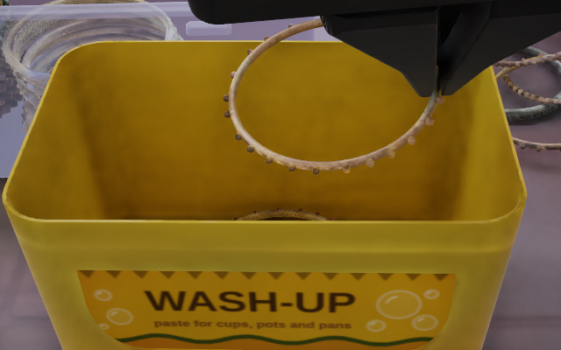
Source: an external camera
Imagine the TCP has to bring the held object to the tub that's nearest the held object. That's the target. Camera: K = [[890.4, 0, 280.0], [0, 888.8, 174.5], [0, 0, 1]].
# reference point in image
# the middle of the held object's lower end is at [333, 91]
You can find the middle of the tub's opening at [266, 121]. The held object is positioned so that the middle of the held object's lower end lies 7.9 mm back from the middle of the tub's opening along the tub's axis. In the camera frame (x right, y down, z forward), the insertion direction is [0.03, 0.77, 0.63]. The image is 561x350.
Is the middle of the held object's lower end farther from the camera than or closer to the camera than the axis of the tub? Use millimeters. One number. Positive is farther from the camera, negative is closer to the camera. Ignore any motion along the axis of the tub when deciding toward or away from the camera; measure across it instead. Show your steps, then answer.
Bottom at [333, 91], tub at [266, 121]
Gap along the axis ≈ 7.9 mm
Pushed straight in, it lands at [332, 116]
Its miss has a component of 3.4 px farther from the camera
Scale that way ≈ 2.18 px/mm
Offset = 3.4 / 2.18 = 1.6 mm
So: 1.6
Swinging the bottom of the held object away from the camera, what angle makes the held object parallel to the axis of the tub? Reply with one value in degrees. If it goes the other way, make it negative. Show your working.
If it were straight, the held object would be seen about 56° from end-on
It's seen about 45° from end-on
Its top leans 56 - 45 = 11° closer to the camera, so its bottom points farther from the camera
So: -11
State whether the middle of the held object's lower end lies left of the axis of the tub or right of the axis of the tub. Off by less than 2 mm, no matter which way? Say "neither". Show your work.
Bottom at [333, 91], tub at [266, 121]
Gap along the axis ≈ 7.9 mm
Pushed straight in, it lands at [332, 116]
Its miss has a component of 66.7 px right
Scale that way ≈ 3.75 px/mm
Offset = 66.7 / 3.75 = 17.8 mm
So: right
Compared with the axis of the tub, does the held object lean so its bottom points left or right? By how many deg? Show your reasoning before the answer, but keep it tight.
Bottom at [333, 91]
10 mm back along its center line: [328, 63]
If it were straight, that would be at [333, 59]
The difference has a component of 5.0 px left
At about 3.95 px/mm, that's 5.0 / 3.95 = 1.3 mm
Its top leans asin(1.3 / 10) = 7° that way, so its bottom points right
So: right, 7°
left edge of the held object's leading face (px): [224, 103]
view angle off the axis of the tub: 54°
